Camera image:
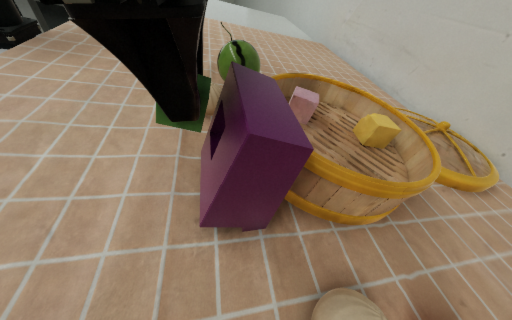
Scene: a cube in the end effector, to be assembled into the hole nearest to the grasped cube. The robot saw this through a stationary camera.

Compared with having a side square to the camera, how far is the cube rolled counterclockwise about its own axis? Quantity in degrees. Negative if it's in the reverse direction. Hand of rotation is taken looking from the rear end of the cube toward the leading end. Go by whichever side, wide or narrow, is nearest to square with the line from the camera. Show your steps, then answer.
Across its leading end, its midline runs from x=202, y=121 to x=210, y=86
Square to the camera, that would run from x=202, y=125 to x=210, y=84
So it's rolled about 30° clockwise
=> -30
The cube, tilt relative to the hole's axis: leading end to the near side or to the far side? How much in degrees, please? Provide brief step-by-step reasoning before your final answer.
If it were straight, the cube would be seen about 83° from end-on
It's seen about 88° from end-on
Its rear end leans 88 - 83 = 5° to the far side, so its leading end points to the near side
=> 5 deg to the near side
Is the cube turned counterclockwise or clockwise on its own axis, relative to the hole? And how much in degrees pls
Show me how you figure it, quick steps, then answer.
Across its leading end, its midline runs from x=202, y=121 to x=210, y=86
Matched to the hole, that would run from x=202, y=121 to x=210, y=86
So it's rolled about 0°
=> 0 deg
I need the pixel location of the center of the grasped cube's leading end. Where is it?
x=206, y=105
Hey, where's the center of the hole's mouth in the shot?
x=216, y=129
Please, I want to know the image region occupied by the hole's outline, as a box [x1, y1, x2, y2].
[210, 97, 225, 162]
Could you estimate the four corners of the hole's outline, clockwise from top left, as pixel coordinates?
x=222, y=97, x=225, y=126, x=210, y=162, x=210, y=131
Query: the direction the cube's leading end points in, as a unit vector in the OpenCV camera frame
[0.92, 0.18, 0.35]
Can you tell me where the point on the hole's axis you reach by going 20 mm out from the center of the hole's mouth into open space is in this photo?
x=189, y=123
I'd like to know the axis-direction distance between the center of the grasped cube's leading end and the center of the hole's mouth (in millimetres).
8.4
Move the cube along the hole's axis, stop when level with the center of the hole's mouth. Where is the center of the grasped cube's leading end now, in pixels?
x=216, y=108
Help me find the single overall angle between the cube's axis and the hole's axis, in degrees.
5
